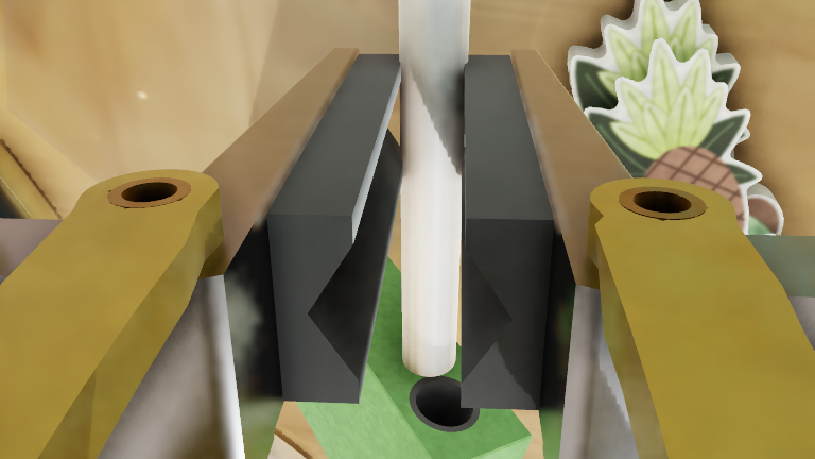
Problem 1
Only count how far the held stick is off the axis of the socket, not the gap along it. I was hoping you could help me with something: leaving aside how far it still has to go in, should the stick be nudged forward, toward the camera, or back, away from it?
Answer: forward

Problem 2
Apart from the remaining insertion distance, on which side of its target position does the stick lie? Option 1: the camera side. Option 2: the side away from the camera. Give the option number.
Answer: 2

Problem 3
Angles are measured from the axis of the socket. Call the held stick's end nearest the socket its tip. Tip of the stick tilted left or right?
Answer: Right

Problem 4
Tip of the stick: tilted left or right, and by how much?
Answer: Right by 12°

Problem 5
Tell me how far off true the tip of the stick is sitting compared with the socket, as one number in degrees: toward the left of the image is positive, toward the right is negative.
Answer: -12°

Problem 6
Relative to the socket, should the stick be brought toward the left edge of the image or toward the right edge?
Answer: It should be brought toward the right edge.

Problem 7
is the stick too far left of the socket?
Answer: yes
